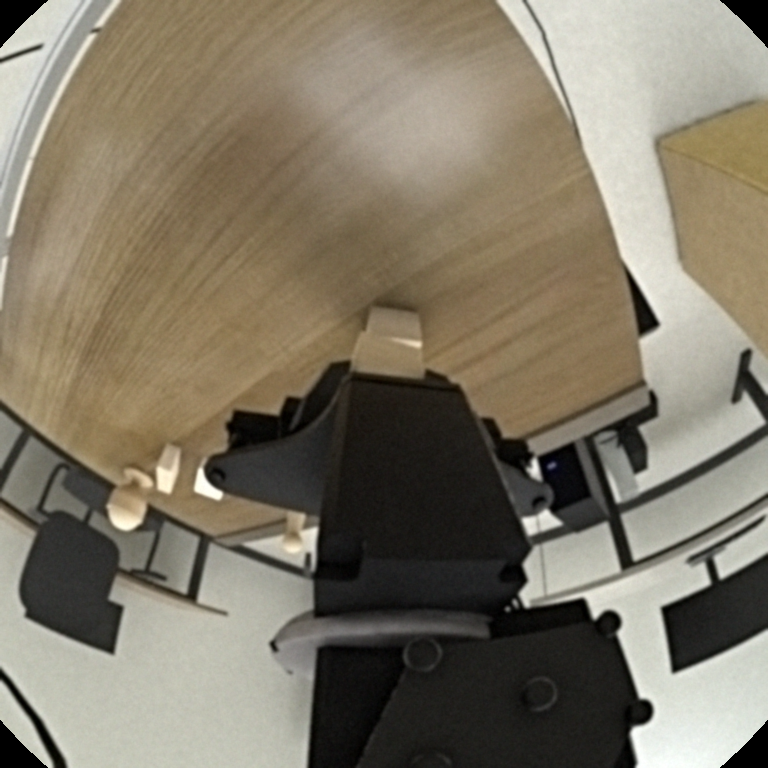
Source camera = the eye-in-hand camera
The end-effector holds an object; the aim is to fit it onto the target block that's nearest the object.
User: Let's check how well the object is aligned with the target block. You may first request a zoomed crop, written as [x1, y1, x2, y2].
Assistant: [280, 230, 470, 420]
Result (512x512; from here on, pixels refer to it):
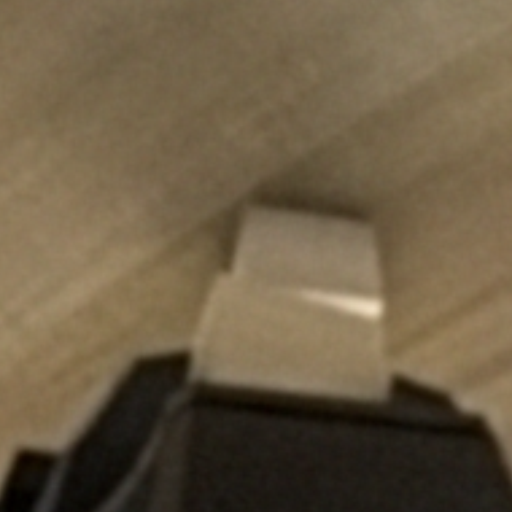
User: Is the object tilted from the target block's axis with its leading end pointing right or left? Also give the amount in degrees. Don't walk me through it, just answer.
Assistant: 0.6° right
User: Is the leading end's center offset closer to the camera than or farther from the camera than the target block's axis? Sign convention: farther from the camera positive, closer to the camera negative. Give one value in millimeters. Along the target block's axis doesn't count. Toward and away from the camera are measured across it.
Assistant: -16.9
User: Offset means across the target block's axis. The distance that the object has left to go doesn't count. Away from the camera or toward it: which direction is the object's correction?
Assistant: Away from the camera.
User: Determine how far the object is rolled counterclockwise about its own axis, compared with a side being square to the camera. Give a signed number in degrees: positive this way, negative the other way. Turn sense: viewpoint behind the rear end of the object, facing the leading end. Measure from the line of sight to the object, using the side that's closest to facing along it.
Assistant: -16.5
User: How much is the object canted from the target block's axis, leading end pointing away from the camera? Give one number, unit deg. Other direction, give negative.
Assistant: 1.0
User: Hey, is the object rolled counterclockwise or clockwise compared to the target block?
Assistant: clockwise
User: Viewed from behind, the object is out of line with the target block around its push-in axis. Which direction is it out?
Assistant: Clockwise
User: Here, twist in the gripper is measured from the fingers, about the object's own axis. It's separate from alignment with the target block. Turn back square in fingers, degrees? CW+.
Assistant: -10.6°
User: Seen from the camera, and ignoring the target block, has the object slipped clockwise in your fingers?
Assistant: Yes
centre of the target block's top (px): [298, 347]
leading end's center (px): [274, 355]
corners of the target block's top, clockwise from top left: [238, 281], [383, 302], [352, 405], [220, 388]
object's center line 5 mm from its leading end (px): [273, 375]
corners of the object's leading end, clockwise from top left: [219, 270], [381, 317], [322, 429], [175, 391]
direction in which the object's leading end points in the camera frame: [0.02, -0.69, 0.72]
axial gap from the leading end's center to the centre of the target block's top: 21.9 mm
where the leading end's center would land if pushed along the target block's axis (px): [276, 279]
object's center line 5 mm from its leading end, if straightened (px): [274, 375]
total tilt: 1.1°
